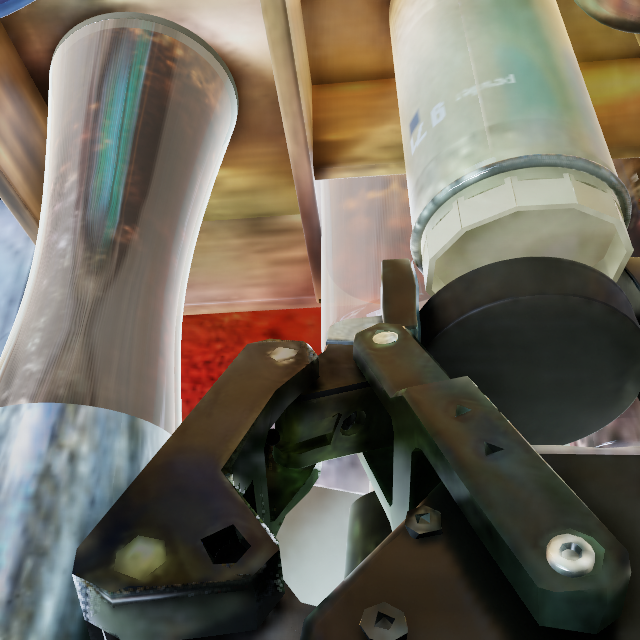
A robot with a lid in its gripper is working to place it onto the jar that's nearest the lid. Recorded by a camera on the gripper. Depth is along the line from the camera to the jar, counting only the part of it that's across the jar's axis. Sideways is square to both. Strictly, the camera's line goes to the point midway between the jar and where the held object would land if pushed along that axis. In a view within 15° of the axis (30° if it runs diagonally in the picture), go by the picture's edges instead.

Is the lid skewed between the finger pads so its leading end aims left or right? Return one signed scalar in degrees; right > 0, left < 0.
0

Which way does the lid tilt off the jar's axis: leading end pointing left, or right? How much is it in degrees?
2 deg left

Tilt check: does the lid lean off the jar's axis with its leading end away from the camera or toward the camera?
Away

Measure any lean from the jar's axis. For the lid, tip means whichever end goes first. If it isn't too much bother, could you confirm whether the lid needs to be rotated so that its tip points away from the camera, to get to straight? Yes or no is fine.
No

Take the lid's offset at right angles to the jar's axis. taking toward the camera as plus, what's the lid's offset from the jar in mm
-12 mm

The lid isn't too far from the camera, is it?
Yes, it is.
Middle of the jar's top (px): [525, 271]
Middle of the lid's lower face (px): [517, 344]
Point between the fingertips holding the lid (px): [502, 289]
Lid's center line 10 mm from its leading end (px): [525, 377]
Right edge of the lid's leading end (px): [634, 320]
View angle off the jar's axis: 55 deg
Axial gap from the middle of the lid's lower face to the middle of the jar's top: 11 mm
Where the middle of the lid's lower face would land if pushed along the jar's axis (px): [509, 304]
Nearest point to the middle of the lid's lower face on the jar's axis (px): [534, 313]
